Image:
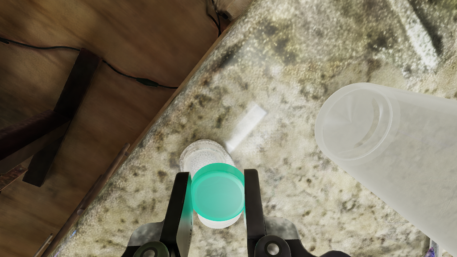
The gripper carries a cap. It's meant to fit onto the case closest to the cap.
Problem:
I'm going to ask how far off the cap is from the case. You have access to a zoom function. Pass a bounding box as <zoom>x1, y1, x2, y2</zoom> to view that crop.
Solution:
<zoom>150, 120, 260, 230</zoom>
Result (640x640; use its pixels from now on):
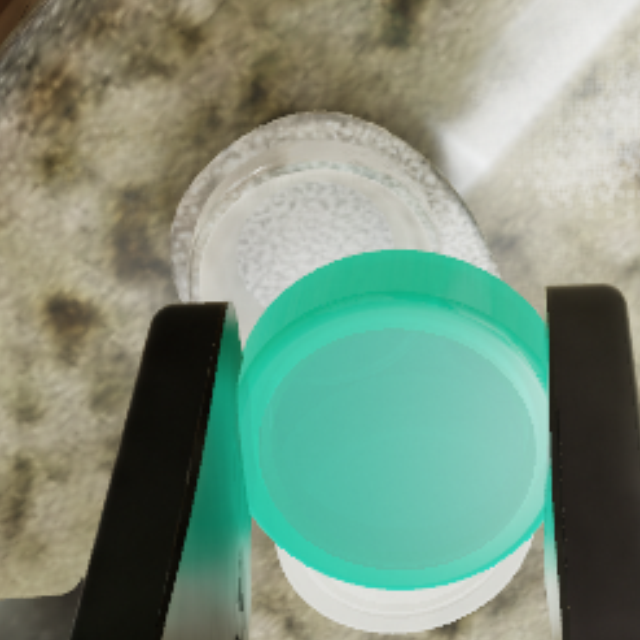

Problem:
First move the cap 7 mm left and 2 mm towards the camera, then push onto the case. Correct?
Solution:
No. Swing the cap's rear end 9° right and 3° away from the camera, pivoting on its leading end. Then make that move, and slide it straight on.
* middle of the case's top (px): (318, 277)
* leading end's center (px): (401, 399)
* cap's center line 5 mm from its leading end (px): (399, 429)
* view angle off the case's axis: 29°

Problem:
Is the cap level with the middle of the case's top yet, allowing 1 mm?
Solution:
no
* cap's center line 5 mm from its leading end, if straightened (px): (407, 431)
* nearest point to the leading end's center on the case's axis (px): (330, 395)
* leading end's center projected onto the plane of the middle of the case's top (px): (379, 281)
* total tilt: 9°
